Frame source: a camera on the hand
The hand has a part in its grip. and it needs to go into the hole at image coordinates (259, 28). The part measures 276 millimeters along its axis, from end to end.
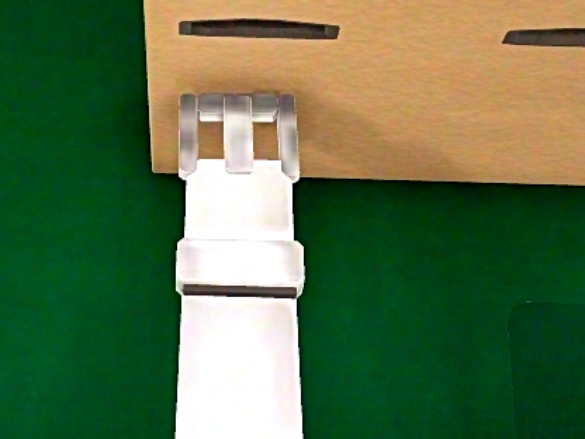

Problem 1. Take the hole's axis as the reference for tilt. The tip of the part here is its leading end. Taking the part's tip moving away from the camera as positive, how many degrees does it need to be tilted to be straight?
-10°
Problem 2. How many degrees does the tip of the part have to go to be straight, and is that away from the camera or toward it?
10°, toward the camera
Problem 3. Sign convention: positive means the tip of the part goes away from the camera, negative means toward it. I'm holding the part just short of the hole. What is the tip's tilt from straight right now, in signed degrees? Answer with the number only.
10
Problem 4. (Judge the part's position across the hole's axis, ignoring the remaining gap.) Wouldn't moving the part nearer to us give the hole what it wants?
Yes
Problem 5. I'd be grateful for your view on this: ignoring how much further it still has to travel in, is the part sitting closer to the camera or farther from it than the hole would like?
farther
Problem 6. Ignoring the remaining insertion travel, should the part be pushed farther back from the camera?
No.
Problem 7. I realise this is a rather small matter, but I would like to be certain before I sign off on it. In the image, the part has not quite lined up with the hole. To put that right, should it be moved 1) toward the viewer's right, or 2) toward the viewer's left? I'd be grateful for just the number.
1
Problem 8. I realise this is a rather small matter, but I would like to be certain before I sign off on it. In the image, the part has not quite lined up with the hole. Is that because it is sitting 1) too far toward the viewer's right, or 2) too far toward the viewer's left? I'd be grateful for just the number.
2
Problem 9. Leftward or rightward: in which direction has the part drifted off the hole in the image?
Leftward
